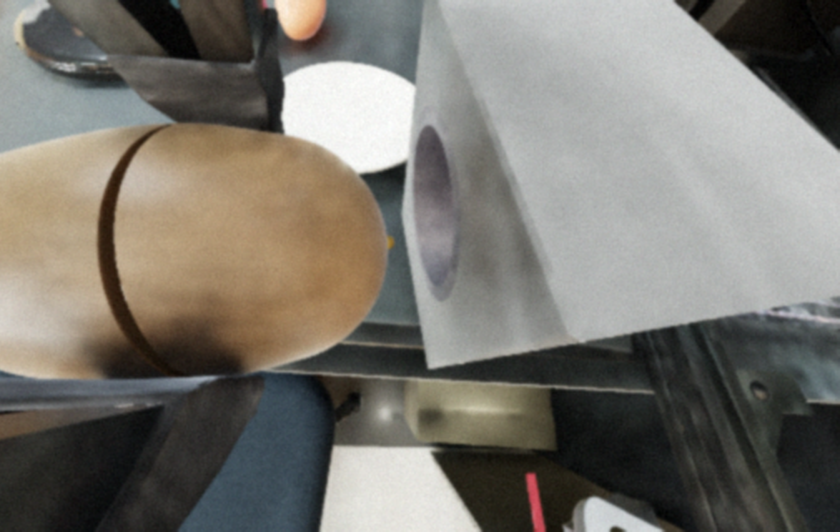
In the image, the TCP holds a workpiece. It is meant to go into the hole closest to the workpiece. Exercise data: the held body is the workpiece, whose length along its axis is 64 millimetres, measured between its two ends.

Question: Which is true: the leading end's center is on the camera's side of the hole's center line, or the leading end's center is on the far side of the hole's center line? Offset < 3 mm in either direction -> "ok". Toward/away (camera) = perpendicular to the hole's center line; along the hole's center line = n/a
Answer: camera's side
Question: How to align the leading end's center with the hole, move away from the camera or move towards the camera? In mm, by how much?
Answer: 23.7 mm away
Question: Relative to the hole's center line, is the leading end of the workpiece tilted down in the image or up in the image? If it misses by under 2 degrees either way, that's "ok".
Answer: ok
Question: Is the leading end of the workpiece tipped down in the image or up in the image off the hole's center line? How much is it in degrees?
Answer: 1 degree down
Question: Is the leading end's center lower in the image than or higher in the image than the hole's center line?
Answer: lower
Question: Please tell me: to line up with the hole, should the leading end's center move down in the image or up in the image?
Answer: up
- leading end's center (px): (394, 241)
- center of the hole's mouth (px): (427, 209)
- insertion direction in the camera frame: [0.98, -0.11, 0.16]
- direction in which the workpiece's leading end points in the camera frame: [0.99, -0.08, 0.14]
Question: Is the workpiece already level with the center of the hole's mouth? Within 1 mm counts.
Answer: no
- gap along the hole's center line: 13.5 mm
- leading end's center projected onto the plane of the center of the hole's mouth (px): (454, 236)
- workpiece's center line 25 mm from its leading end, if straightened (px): (268, 253)
